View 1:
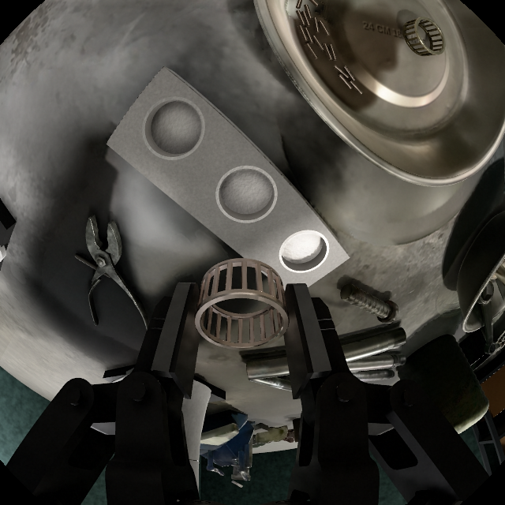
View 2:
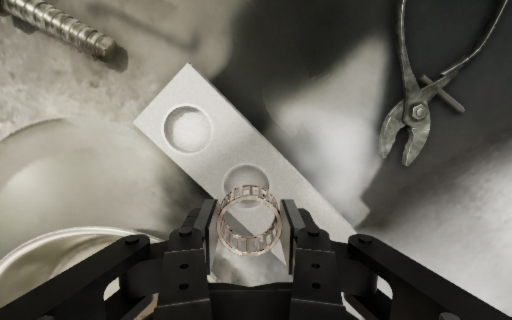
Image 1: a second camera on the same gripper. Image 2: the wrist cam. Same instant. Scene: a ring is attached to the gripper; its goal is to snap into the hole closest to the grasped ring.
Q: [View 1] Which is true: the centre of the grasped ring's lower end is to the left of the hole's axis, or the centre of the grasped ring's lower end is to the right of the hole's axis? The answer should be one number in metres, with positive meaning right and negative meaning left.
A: -0.0038

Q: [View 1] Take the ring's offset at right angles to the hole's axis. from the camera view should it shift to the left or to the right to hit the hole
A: to the right

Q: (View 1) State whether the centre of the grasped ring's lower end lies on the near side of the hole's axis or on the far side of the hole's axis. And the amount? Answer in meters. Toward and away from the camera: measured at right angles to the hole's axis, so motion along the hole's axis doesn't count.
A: 0.0104 m to the far side
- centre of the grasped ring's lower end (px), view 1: (242, 290)
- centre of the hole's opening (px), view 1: (246, 195)
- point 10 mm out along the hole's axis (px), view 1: (246, 201)
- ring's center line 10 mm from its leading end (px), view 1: (241, 309)
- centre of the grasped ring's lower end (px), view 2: (249, 212)
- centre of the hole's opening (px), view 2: (246, 186)
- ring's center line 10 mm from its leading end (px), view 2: (249, 220)
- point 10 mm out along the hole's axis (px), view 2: (246, 190)
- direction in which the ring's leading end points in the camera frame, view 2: [-0.02, -0.22, 0.98]
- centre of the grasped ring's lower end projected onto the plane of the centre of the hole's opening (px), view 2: (250, 174)
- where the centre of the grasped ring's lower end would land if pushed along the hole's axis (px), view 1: (241, 209)

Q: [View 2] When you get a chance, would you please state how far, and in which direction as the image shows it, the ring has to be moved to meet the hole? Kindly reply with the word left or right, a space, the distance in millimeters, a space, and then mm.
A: left 2.8 mm

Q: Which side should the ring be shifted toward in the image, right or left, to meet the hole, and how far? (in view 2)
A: Left, 2.8 mm

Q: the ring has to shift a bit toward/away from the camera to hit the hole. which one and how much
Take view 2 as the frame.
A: away, 10.7 mm
